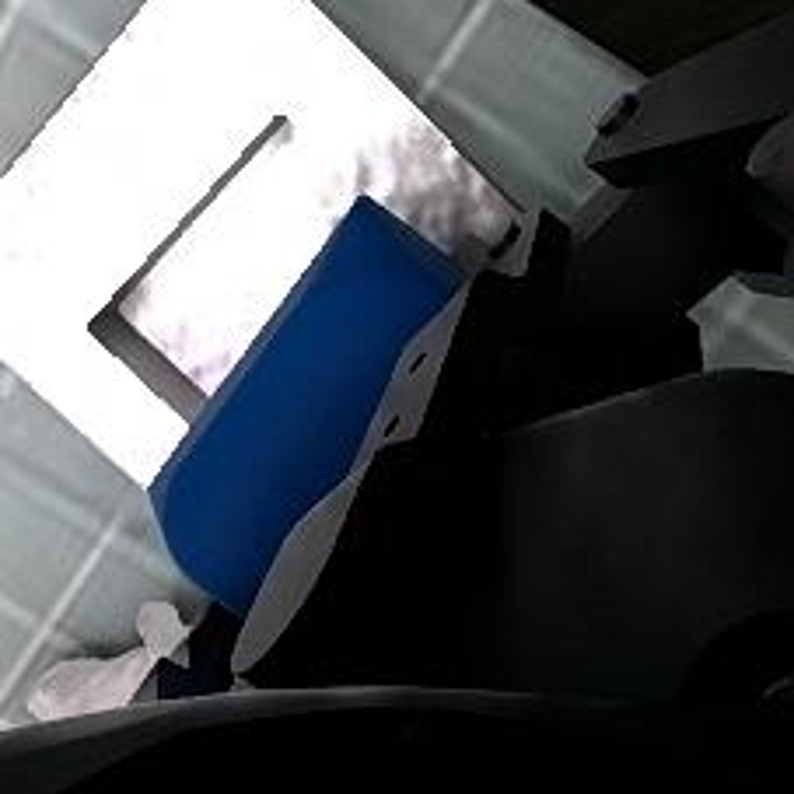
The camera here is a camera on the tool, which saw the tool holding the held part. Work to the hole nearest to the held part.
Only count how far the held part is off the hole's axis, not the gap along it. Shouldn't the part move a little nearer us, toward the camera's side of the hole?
Yes

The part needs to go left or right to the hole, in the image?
Left

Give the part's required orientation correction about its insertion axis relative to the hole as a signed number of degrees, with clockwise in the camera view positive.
8°

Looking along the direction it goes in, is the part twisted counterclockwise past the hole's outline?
Yes.

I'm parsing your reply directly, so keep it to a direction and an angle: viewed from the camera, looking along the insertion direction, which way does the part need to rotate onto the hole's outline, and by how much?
clockwise 8°
